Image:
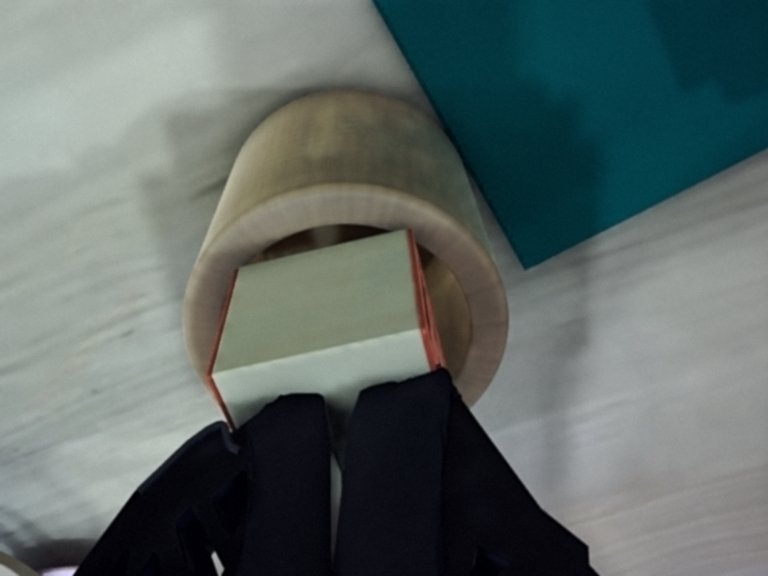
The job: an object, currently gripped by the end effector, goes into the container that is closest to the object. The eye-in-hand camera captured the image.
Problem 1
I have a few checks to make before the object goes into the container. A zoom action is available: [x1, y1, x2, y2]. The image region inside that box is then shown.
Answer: [70, 20, 540, 490]
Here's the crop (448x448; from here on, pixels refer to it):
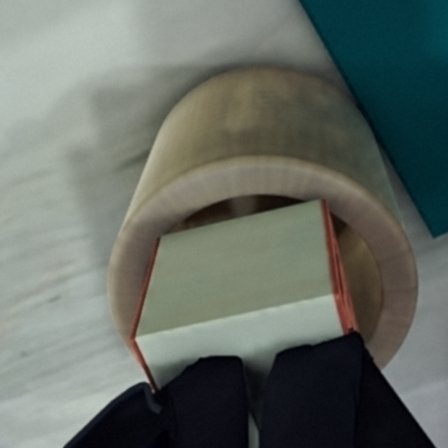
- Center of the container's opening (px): x=264, y=303
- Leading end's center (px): x=262, y=283
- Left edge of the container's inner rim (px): x=144, y=300
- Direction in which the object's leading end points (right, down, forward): [-0.03, -0.53, 0.85]
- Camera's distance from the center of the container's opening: 13.5 cm
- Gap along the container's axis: 1 mm
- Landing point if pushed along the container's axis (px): x=262, y=280
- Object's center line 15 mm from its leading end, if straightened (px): x=260, y=332
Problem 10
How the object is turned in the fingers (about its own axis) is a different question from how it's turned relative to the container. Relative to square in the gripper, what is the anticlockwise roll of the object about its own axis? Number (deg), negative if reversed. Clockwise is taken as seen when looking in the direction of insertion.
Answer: 8
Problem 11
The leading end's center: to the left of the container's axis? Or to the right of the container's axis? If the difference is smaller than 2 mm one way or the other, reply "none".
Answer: none
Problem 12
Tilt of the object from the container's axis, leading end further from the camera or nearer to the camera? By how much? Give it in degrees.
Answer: 2° nearer
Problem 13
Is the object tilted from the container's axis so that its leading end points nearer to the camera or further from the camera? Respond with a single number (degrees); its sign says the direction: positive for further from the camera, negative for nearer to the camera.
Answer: -2
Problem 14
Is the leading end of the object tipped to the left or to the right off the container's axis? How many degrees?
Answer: 0°
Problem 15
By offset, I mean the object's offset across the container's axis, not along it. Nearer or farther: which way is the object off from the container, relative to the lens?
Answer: Nearer
